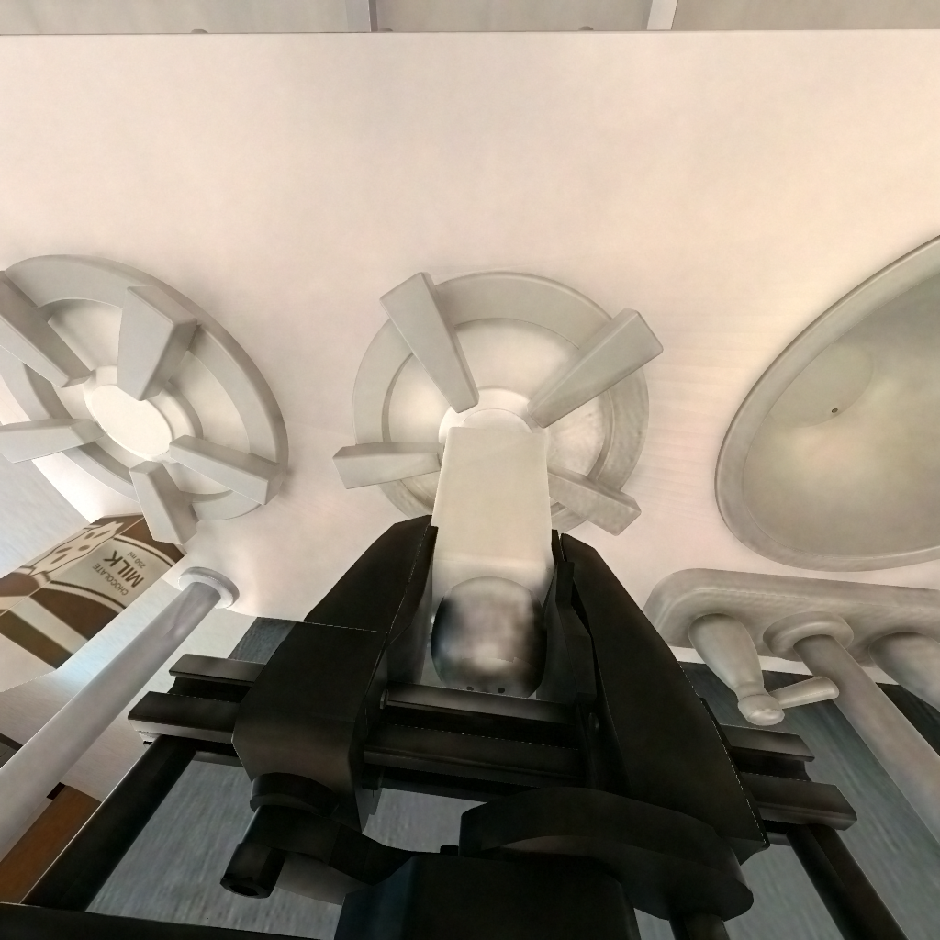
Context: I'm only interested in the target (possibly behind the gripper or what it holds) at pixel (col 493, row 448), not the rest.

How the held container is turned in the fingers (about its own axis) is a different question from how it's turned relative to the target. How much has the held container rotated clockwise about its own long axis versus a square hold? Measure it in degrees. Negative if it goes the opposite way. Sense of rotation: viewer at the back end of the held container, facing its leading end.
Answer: -1
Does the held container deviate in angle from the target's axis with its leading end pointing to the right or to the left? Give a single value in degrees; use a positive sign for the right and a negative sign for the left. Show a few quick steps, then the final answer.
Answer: Leading end at x=492, y=468
50 mm back along its center line: x=486, y=578
If it were straight, that would be at x=485, y=570
The difference has a component of 0.9 px to the right
At about 3.87 px/mm, that's 0.9 / 3.87 = 0.2 mm
Its back end leans asin(0.2 / 50) = 0° that way
Answer: 0
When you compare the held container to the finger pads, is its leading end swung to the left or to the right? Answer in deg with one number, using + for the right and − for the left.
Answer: 0
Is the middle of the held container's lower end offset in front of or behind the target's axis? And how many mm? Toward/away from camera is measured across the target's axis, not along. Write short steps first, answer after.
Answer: Leading end at x=492, y=468, target at x=493, y=448
Gap along the axis ≈ 18.2 mm
Pushed straight on, it lands at x=493, y=447
Its miss has a component of 1.1 px toward the viewer
Scale that way ≈ 2.03 px/mm
Offset = 1.1 / 2.03 = 0.5 mm
Answer: in front, 0.5 mm
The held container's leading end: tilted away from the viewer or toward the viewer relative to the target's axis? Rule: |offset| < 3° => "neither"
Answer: toward
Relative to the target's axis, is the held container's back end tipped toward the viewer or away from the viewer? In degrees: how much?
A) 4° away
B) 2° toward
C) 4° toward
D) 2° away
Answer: A
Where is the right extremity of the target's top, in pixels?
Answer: x=535, y=450
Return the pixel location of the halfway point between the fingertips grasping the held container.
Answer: x=487, y=558
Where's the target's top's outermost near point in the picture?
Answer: x=495, y=408
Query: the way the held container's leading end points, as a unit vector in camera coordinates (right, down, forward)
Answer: [0.09, -0.58, 0.81]
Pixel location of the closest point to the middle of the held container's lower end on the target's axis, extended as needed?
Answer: x=491, y=470
